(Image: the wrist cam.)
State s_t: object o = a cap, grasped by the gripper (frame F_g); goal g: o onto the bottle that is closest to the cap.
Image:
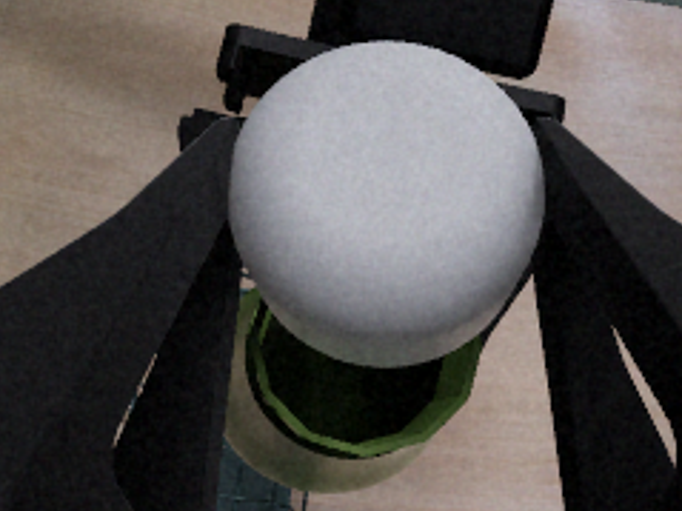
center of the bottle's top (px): [367, 342]
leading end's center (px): [385, 231]
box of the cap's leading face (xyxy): [246, 108, 523, 367]
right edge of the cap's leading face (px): [523, 228]
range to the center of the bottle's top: 13.8 cm
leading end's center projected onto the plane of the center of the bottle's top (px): [378, 243]
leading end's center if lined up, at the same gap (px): [374, 337]
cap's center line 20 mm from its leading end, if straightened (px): [404, 199]
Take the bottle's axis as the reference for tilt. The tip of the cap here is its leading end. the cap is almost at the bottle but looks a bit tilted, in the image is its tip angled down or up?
its tip is angled down.
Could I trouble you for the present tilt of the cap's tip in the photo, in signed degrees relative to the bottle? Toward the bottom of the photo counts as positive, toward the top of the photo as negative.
+5.0°
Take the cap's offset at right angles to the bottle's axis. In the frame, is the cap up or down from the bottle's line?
It's up from the line in the frame.
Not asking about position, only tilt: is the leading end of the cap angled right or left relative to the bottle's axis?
right
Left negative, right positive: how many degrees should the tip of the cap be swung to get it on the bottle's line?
-6.6°
